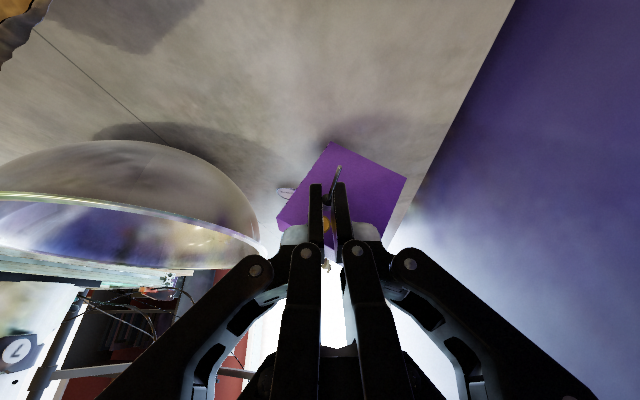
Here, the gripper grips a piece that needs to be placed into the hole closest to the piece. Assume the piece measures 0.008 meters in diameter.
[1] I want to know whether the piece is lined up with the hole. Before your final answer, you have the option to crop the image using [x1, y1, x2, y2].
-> [270, 160, 370, 260]
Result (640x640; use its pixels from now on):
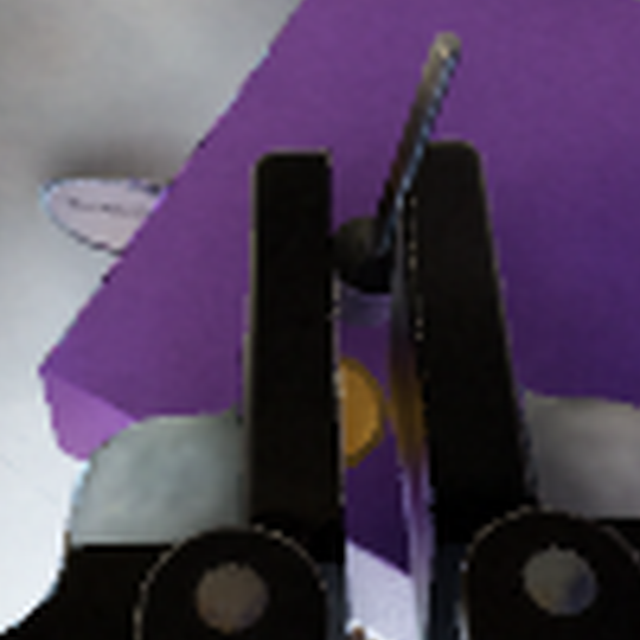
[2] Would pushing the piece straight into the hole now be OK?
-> No. Tilt the piece's rear end 2° nearer to the camera, pivoting on its leading end. Move the piece 5.1 mm nearer to the camera. Then push it straight in.
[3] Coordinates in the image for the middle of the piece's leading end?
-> (359, 294)
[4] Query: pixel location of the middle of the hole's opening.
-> (326, 410)
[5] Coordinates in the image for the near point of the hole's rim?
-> (312, 457)
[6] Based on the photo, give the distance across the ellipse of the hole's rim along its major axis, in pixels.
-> 102
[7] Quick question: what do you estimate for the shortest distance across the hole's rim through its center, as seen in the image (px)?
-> 96
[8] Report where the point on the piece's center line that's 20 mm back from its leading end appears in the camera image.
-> (399, 181)
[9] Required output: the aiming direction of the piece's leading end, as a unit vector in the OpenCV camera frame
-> [-0.13, 0.48, 0.87]
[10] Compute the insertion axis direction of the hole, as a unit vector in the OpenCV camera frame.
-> [-0.10, 0.45, 0.89]
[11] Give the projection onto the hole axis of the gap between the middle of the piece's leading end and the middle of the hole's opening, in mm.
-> 17.5
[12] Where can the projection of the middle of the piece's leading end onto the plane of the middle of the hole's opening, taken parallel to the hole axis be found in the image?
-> (339, 365)
